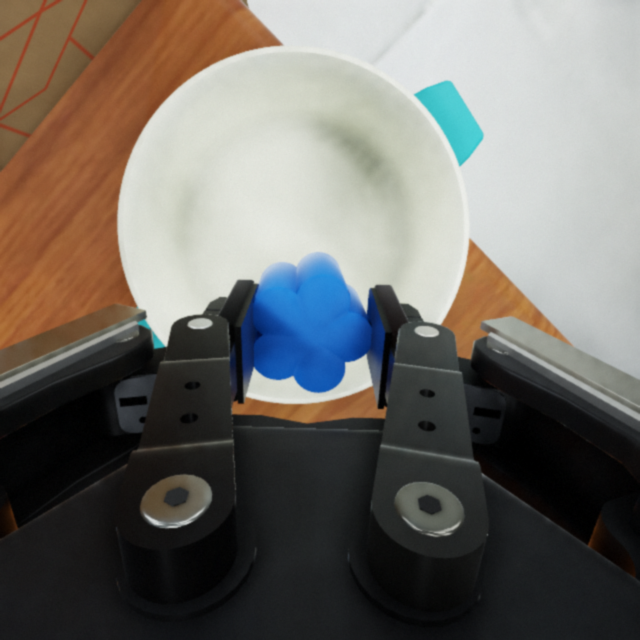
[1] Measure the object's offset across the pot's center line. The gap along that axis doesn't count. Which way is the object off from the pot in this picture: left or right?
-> right
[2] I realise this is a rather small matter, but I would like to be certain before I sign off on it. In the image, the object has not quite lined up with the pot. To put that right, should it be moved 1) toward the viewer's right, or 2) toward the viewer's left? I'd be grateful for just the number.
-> 2
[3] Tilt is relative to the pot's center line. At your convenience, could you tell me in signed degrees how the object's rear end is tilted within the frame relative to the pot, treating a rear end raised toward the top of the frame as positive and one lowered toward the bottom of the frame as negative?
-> -9°
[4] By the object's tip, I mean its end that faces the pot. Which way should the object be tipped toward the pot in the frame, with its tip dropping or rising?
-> dropping
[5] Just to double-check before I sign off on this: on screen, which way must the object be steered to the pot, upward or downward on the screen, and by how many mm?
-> Upward, 23.7 mm
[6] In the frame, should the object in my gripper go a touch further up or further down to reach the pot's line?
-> up
